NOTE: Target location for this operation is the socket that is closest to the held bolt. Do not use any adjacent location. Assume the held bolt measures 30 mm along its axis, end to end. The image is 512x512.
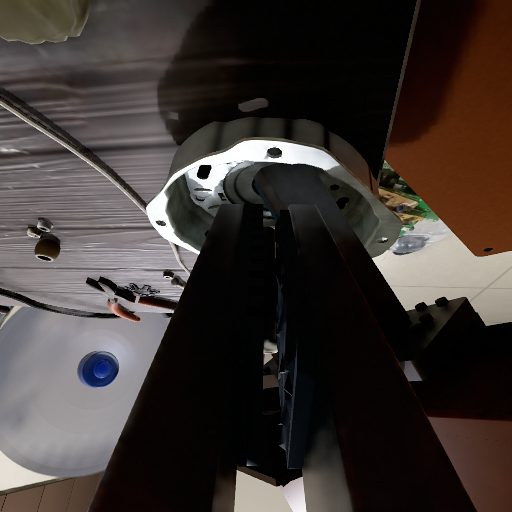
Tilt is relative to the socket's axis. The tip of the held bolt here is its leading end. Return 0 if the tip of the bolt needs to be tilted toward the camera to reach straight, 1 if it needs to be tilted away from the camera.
1
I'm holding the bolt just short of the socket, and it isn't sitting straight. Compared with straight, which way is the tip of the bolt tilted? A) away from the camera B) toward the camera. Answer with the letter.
B
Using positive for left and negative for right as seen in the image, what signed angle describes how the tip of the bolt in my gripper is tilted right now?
5°
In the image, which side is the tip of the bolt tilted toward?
Left
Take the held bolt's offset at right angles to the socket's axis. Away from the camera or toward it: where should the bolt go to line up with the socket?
Away from it
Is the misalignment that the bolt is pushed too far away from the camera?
No
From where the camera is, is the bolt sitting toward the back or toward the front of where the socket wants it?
front
